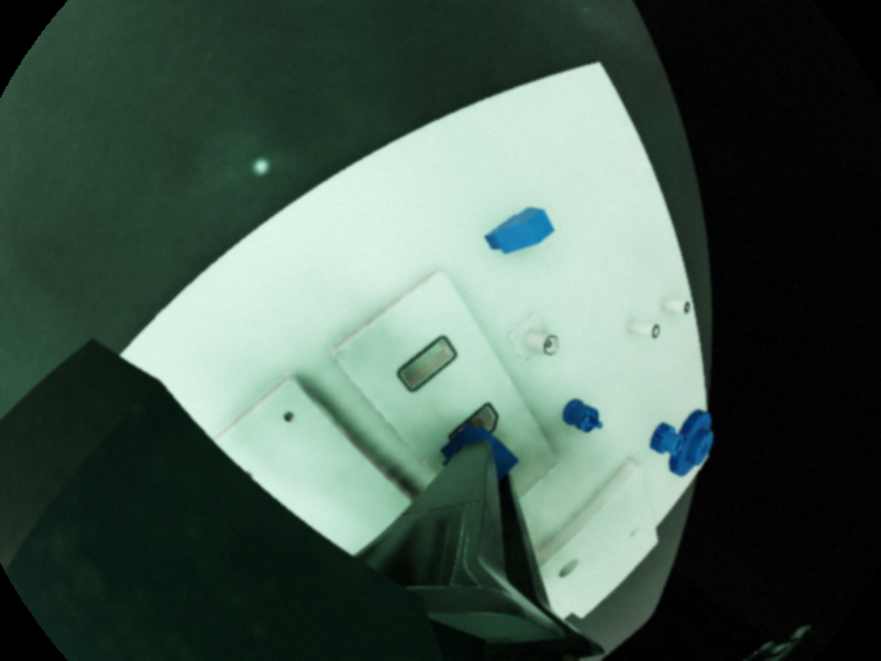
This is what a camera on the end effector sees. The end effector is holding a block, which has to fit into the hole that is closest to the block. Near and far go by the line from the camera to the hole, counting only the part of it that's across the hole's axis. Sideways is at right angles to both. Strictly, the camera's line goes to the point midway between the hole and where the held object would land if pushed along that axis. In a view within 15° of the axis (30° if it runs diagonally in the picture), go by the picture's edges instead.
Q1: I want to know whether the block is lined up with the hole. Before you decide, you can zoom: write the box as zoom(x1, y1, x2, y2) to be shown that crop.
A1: zoom(380, 380, 520, 520)
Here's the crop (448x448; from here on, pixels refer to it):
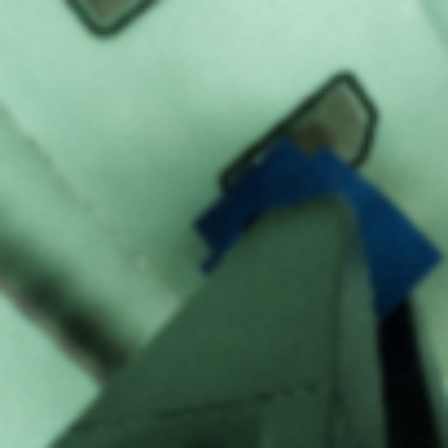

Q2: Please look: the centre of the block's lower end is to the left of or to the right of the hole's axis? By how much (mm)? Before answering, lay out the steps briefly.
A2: Leading end at (255, 196), hole at (307, 157)
Gap along the axis ≈ 0.2 mm
Pushed straight in, it lands at (254, 195)
Its miss has a component of 64.2 px to the left
Scale that way ≈ 7.67 px/mm
Offset = 64.2 / 7.67 = 8.4 mm
Answer: 8.4 mm left
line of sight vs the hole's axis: 38°
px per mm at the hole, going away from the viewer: 6.0
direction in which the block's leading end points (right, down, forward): [-0.36, -0.16, 0.92]
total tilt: 1°
